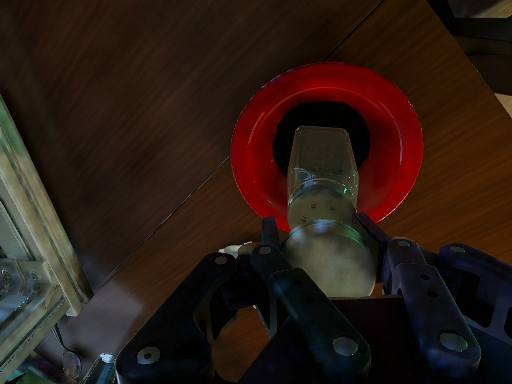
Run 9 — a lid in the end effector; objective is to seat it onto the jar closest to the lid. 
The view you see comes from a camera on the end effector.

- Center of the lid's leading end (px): (323, 262)
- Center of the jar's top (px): (321, 220)
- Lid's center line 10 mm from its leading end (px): (328, 274)
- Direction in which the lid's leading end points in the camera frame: [0.00, -0.32, 0.95]
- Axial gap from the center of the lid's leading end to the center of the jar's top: 36.0 mm
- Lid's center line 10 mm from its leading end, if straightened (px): (324, 277)
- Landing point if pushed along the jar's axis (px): (321, 221)
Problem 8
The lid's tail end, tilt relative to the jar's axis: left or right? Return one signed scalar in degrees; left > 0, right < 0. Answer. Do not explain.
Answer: -10.5
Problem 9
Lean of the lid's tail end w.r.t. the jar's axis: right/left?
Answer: Right
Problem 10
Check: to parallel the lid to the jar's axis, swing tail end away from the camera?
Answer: Yes
